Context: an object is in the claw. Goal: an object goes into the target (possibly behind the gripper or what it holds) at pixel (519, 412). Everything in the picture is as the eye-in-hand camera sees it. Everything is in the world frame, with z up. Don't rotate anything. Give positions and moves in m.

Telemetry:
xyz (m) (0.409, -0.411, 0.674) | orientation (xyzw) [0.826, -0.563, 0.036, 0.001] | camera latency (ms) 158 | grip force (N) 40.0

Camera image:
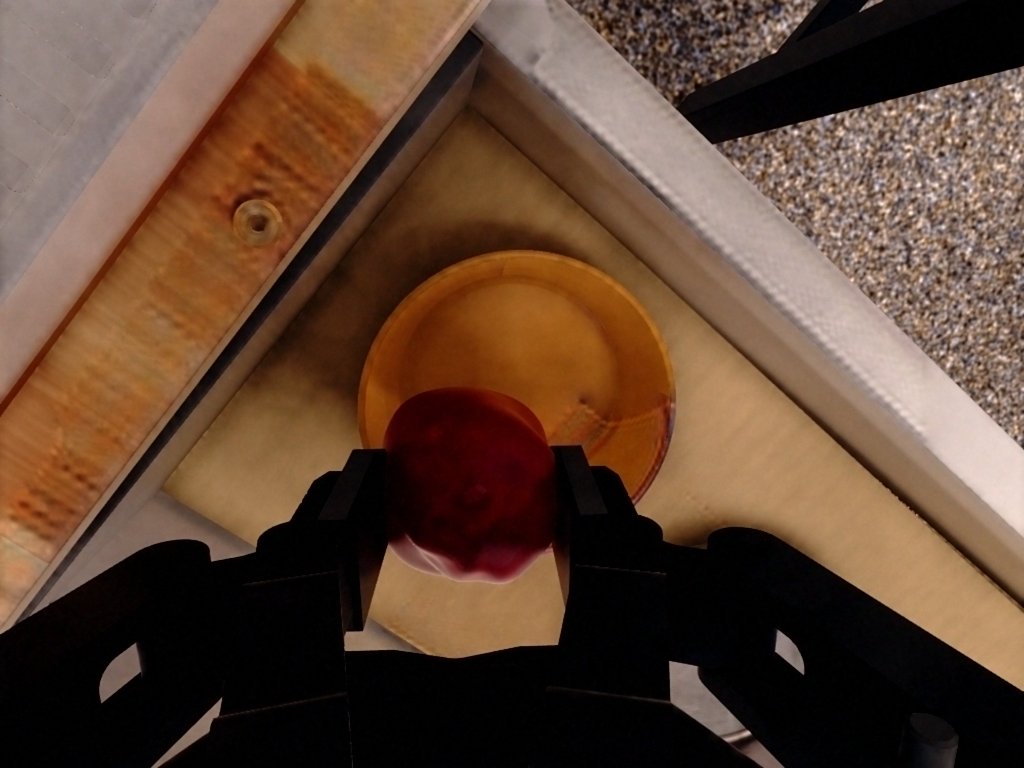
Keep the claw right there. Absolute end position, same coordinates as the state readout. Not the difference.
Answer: (0.409, -0.411, 0.674)
